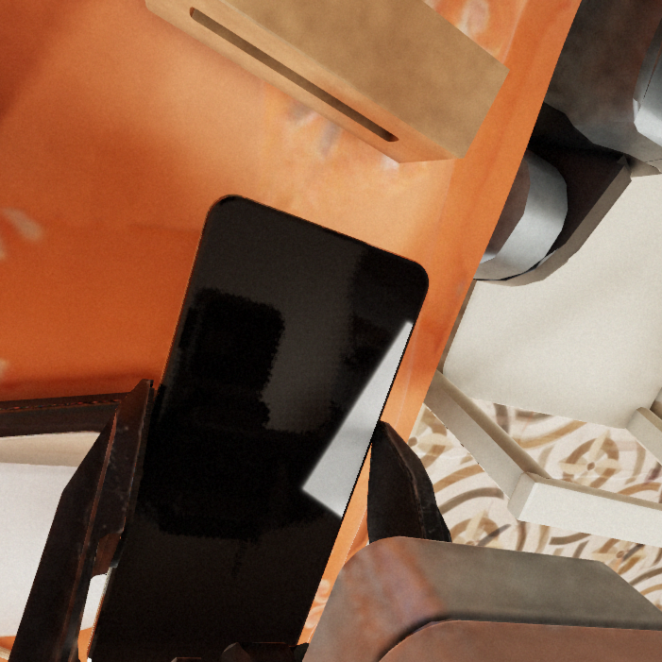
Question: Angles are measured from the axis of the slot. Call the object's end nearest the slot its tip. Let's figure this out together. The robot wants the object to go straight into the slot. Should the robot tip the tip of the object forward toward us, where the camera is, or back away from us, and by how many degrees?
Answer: Forward toward us, 4.0 degrees.
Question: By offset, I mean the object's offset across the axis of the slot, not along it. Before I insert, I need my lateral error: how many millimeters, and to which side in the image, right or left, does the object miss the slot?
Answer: 27.5 mm, right
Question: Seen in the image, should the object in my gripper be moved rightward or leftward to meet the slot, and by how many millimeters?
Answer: Leftward, 27.5 mm
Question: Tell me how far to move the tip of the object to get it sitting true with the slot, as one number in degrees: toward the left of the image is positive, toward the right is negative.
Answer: -7.4°
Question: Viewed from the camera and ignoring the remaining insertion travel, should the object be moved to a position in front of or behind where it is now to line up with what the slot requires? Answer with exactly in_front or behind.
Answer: behind
